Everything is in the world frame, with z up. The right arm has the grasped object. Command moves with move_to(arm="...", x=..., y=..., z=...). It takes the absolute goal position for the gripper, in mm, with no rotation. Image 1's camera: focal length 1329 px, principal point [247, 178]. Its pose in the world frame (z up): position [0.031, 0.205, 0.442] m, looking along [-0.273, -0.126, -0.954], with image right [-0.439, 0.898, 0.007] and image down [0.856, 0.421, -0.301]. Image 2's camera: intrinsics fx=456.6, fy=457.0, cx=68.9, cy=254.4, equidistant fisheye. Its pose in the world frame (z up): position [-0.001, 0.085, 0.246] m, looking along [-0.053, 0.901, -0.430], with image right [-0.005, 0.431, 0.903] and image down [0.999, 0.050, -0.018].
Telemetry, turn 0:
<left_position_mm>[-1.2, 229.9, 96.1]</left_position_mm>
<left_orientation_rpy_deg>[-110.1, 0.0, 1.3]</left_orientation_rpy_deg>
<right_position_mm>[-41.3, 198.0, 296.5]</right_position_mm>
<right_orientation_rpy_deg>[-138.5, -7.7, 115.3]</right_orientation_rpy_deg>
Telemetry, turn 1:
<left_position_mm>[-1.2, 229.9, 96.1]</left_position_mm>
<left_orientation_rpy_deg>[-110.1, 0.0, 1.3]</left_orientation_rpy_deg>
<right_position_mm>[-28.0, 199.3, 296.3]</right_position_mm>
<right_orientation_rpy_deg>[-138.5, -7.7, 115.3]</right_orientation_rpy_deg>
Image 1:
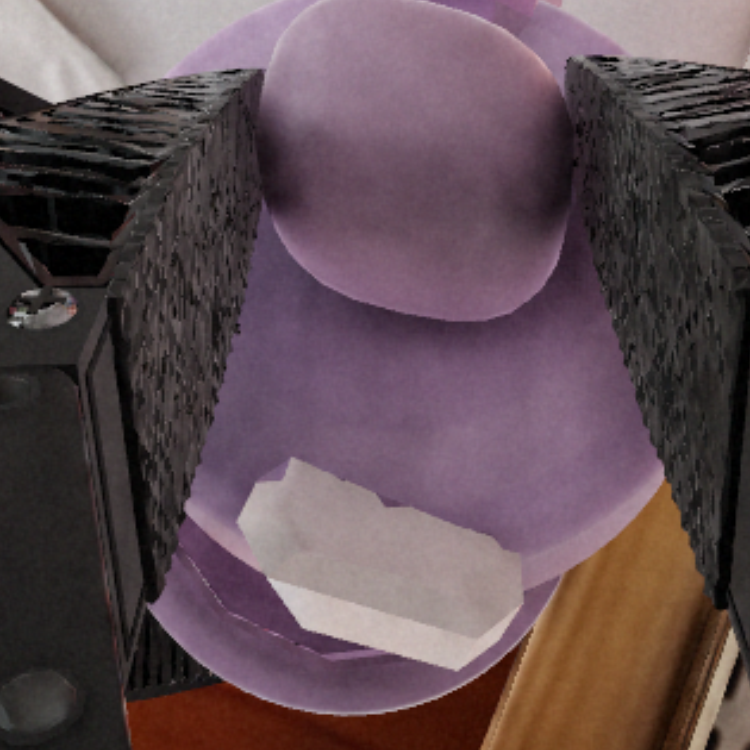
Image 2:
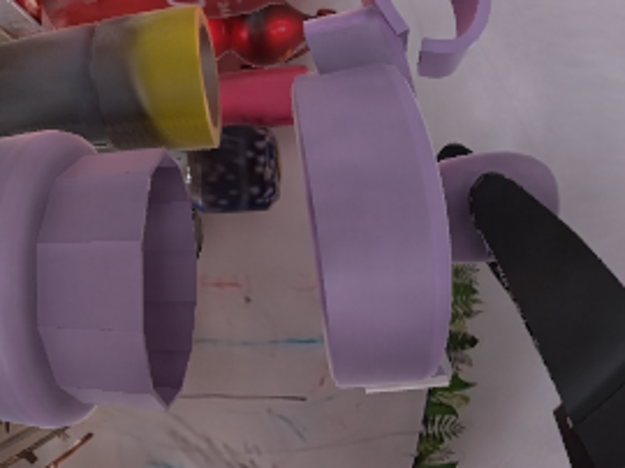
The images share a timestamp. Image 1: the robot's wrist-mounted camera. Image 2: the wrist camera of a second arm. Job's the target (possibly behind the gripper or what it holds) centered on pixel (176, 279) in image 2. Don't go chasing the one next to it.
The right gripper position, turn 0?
[-41.3, 198.0, 296.5]
